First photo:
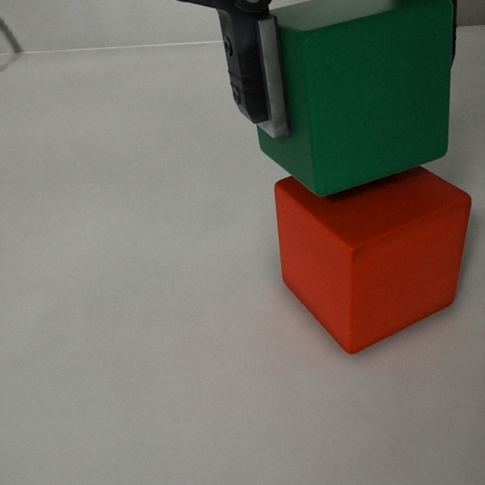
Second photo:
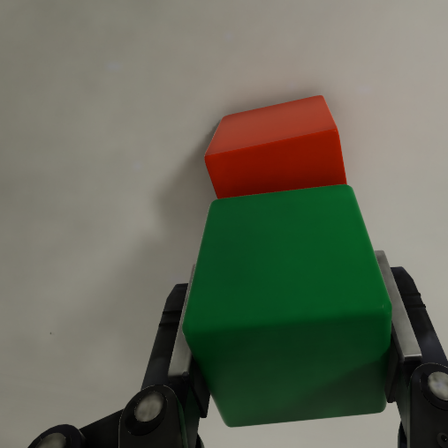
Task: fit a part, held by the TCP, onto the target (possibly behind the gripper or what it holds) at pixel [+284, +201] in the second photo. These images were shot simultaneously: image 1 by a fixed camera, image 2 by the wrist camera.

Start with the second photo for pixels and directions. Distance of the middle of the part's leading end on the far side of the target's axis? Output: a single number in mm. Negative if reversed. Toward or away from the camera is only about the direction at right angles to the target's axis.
14.4
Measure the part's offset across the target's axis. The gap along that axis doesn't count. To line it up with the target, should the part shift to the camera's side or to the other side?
the camera's side
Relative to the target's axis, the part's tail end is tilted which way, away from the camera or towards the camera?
away
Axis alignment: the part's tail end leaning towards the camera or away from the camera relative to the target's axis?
away
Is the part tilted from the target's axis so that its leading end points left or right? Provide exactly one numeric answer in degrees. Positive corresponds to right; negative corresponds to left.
-1
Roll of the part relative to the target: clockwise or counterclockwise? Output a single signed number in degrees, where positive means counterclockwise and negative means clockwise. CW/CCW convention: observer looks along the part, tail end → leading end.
-5
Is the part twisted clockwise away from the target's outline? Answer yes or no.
Yes
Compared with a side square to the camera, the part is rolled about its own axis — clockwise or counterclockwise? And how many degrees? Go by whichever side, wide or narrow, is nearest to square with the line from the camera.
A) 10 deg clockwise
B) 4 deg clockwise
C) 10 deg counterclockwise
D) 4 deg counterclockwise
D
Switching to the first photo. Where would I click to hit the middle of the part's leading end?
(347, 154)
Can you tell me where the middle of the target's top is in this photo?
(367, 188)
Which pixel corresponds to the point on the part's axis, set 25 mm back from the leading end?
(342, 86)
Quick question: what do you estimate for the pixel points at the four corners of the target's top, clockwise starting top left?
(272, 181), (380, 141), (475, 195), (350, 249)
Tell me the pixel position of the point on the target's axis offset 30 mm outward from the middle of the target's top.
(369, 107)
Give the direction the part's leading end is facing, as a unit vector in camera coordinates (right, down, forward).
[0.16, 0.84, 0.52]
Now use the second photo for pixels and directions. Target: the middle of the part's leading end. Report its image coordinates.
(288, 242)
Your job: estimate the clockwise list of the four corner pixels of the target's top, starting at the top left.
(201, 156), (338, 128), (357, 240), (238, 262)
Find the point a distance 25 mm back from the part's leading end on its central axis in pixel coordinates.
(291, 297)
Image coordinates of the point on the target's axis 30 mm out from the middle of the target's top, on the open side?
(285, 252)
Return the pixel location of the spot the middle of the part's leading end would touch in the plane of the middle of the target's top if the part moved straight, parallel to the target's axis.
(288, 232)
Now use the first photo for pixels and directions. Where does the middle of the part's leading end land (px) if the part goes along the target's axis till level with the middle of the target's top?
(347, 170)
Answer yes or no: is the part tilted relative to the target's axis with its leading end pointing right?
yes
